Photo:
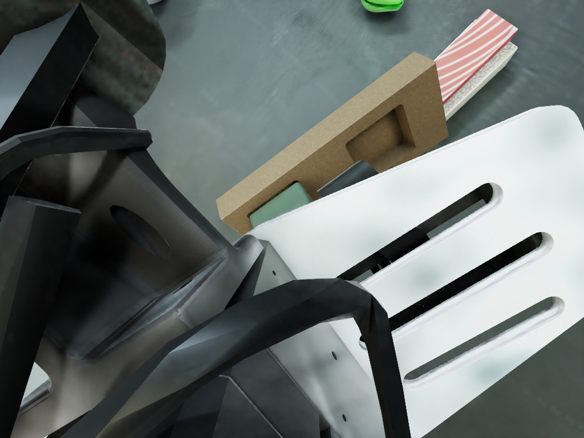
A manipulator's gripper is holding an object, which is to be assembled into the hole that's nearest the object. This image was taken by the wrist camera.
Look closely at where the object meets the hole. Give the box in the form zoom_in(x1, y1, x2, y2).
zoom_in(240, 150, 370, 280)
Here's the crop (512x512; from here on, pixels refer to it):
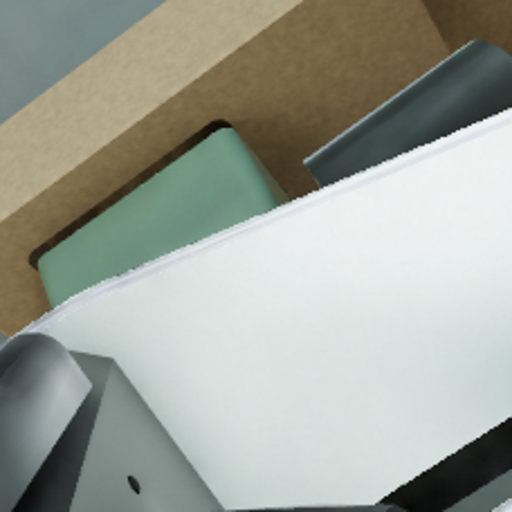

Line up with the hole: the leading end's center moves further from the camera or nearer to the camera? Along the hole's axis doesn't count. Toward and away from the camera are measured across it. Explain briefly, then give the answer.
Leading end at [189, 256], hole at [184, 251]
Gap along the axis ≈ 3.2 mm
Pushed straight in, it lands at [183, 243]
Its miss has a component of 7.2 px nearer to the camera
Scale that way ≈ 4.28 px/mm
Offset = 7.2 / 4.28 = 1.7 mm
Answer: Further

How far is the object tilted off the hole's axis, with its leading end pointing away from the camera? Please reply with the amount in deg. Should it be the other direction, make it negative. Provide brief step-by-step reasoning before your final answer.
If it were straight, the object would be seen about 46° from end-on
It's seen about 45° from end-on
Its tail end leans 46 - 45 = 1° nearer to the camera, so its leading end points further from the camera
Answer: 1

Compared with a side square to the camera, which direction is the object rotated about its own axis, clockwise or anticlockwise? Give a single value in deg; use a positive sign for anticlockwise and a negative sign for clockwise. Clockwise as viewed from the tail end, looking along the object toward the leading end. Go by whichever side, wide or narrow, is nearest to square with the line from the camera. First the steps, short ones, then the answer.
Across its leading end, its midline runs from [98, 320] to [284, 190]
Square to the camera, that would run from [85, 305] to [293, 207]
So it's rolled about 13° anticlockwise
Answer: 13

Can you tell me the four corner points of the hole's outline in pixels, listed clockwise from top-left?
[21, 258], [222, 113], [329, 245], [151, 367]

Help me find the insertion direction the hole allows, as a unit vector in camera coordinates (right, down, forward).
[-0.32, -0.66, 0.68]

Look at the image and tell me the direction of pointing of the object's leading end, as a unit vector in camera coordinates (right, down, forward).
[-0.31, -0.65, 0.69]
